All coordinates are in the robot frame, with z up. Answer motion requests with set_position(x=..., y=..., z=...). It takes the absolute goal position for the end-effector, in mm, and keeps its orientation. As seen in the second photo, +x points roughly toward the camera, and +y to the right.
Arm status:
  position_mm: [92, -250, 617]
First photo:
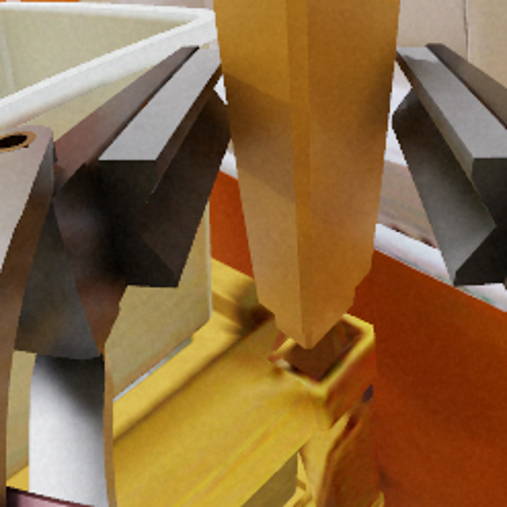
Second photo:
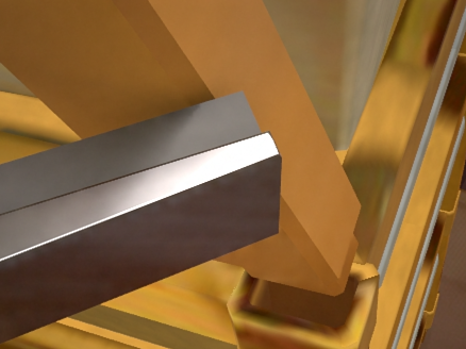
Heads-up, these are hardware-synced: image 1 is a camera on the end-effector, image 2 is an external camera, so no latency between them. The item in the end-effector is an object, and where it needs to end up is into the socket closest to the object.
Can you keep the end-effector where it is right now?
set_position(x=92, y=-250, z=617)
